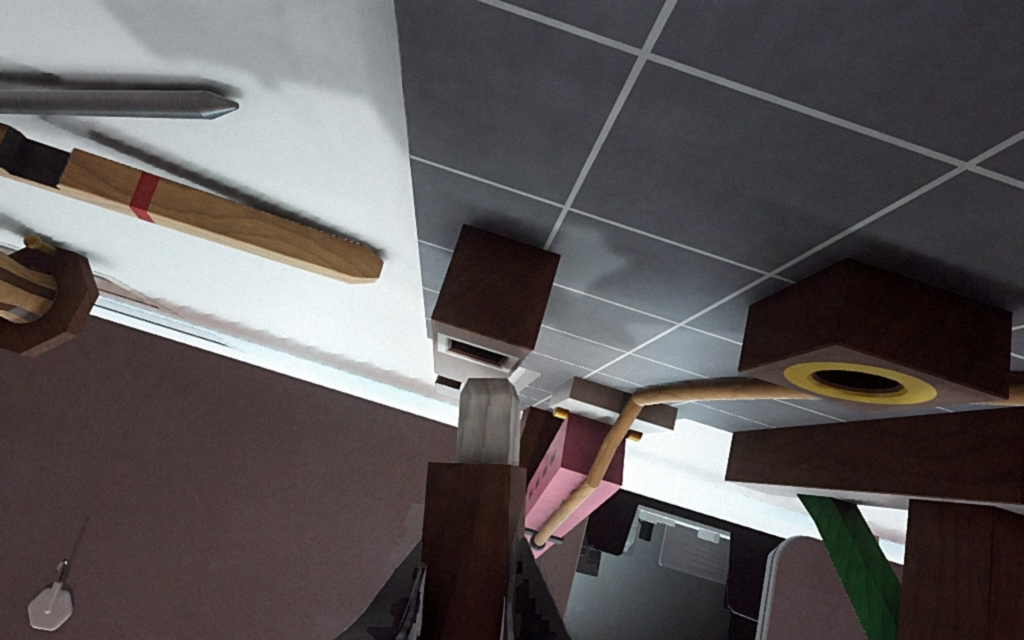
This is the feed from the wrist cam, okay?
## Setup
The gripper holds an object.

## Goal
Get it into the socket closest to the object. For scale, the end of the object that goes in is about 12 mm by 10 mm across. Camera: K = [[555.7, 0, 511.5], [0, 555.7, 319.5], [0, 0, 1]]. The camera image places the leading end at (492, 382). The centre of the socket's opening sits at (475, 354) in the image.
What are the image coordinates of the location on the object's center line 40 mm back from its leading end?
(481, 603)
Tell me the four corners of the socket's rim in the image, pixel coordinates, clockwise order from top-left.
(448, 338), (507, 356), (499, 368), (447, 351)
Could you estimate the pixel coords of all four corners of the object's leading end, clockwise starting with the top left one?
(465, 377), (509, 377), (517, 387), (477, 386)
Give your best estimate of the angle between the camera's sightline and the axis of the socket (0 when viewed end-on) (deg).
79 degrees
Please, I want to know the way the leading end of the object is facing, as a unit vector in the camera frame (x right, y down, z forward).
[0.04, -0.96, 0.28]
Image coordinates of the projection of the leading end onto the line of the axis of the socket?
(469, 373)
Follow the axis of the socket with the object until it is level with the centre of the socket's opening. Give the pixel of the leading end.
(498, 363)
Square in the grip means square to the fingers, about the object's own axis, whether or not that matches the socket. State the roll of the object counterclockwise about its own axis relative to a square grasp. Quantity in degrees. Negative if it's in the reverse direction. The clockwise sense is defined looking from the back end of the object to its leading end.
+8
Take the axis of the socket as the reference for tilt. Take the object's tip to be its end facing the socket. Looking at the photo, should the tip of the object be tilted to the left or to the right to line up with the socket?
To the right.
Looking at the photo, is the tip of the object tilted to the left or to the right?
To the left.
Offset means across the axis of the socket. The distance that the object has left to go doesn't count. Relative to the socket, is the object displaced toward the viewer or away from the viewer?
Away from the viewer
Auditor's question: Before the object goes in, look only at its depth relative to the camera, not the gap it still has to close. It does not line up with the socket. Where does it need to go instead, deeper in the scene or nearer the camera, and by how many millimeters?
Nearer the camera, 2 mm
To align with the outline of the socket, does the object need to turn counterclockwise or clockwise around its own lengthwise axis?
clockwise
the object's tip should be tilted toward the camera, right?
yes
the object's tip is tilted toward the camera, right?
no
